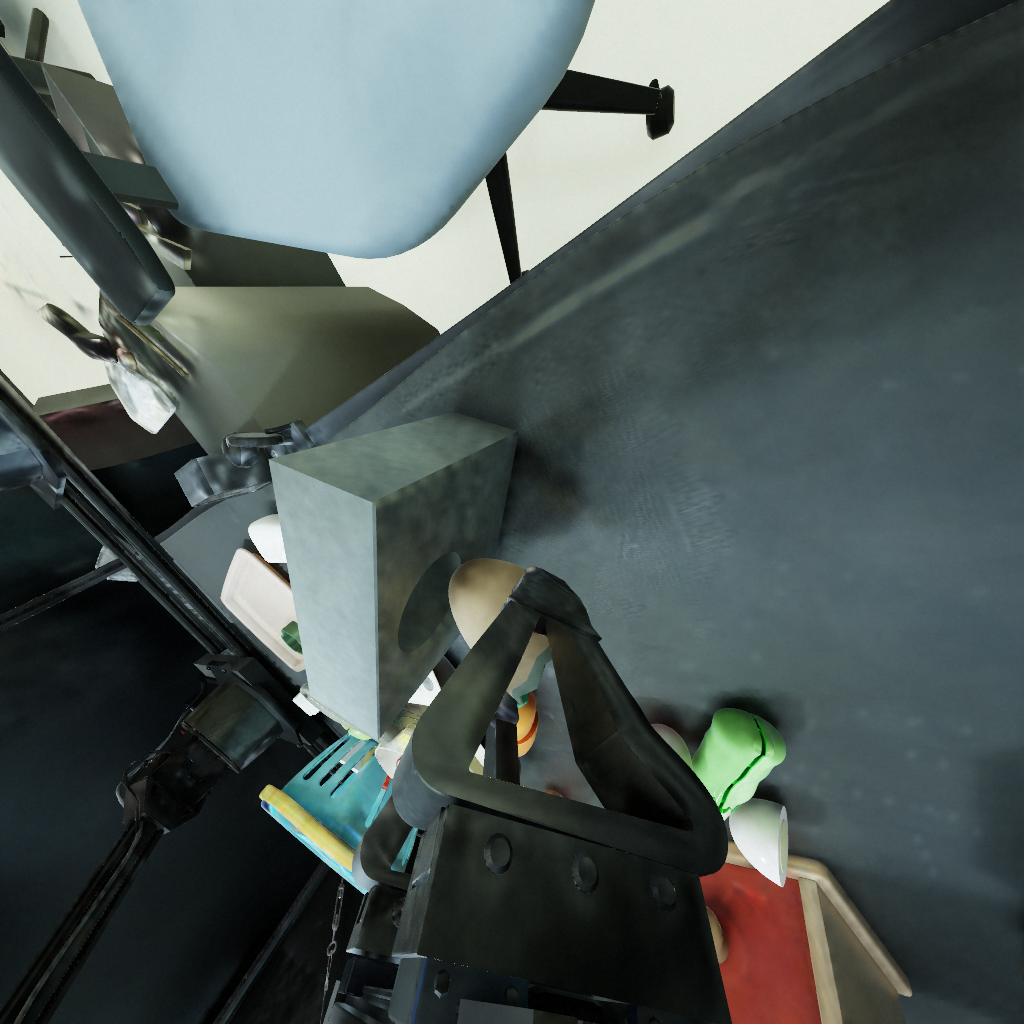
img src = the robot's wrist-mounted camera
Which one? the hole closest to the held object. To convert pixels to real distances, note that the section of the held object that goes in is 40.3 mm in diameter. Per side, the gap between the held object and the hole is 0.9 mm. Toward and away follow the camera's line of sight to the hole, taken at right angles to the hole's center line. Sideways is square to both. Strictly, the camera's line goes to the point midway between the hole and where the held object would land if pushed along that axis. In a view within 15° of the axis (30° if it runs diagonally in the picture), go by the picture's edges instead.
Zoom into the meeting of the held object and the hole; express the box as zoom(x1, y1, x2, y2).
zoom(370, 430, 630, 690)
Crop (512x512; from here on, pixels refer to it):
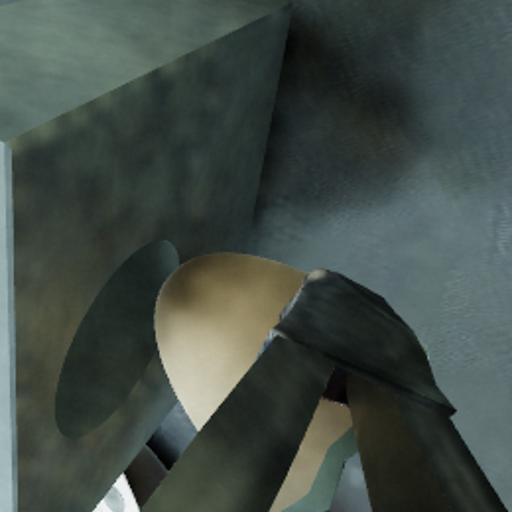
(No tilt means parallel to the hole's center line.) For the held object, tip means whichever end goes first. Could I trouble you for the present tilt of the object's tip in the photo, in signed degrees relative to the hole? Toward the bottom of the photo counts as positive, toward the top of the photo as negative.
-15°
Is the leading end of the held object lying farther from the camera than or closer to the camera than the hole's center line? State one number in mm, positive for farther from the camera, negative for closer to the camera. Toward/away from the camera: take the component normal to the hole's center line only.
3.0
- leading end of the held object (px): (171,276)
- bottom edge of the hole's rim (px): (73,438)
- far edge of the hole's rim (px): (157,347)
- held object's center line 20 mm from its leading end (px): (242,337)
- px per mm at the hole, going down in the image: 5.2
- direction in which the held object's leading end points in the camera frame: [-0.77, -0.57, 0.28]
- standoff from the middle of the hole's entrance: 2.3 mm
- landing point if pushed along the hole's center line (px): (162,272)
